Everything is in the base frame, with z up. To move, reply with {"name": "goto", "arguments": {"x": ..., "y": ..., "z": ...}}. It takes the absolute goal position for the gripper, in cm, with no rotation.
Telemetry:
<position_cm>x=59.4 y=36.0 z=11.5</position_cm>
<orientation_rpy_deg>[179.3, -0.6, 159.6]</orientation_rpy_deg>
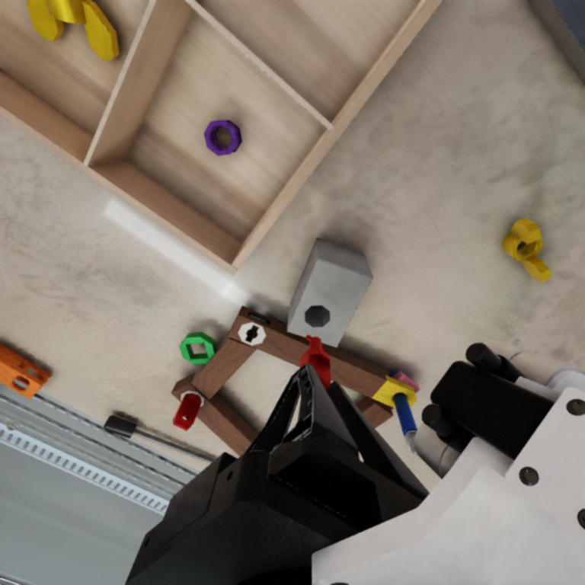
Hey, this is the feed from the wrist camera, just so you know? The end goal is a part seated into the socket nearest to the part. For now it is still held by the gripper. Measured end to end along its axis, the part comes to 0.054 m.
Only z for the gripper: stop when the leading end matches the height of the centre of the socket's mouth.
{"name": "goto", "arguments": {"x": 59.4, "y": 36.0, "z": 8.7}}

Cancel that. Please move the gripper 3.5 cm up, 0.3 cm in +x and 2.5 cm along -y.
{"name": "goto", "arguments": {"x": 59.7, "y": 33.5, "z": 15.0}}
